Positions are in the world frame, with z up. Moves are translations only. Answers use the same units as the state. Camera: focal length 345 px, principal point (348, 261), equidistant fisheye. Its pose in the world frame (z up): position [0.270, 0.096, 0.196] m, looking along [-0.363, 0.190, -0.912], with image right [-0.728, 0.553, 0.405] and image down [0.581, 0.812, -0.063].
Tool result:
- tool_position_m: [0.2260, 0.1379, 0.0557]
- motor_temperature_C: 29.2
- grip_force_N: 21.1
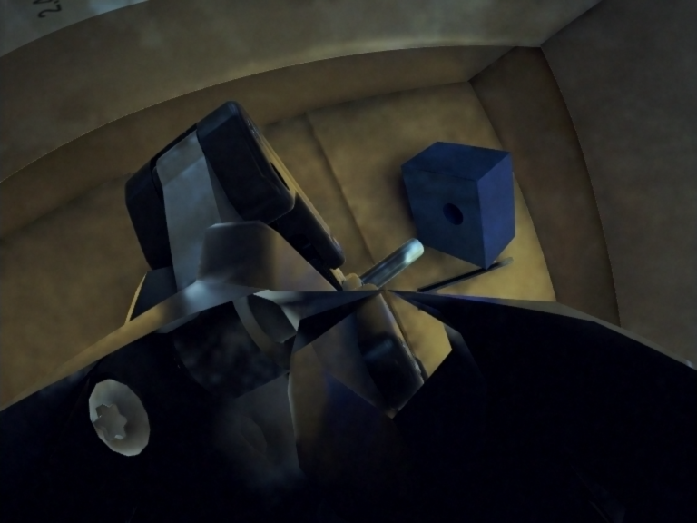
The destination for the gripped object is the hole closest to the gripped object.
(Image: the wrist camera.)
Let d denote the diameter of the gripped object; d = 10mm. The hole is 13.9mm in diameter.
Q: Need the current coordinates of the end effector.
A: [0.2260, 0.1379, 0.0557]
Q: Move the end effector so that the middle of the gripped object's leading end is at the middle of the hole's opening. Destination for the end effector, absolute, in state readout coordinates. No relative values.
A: [0.1955, 0.1374, 0.0576]
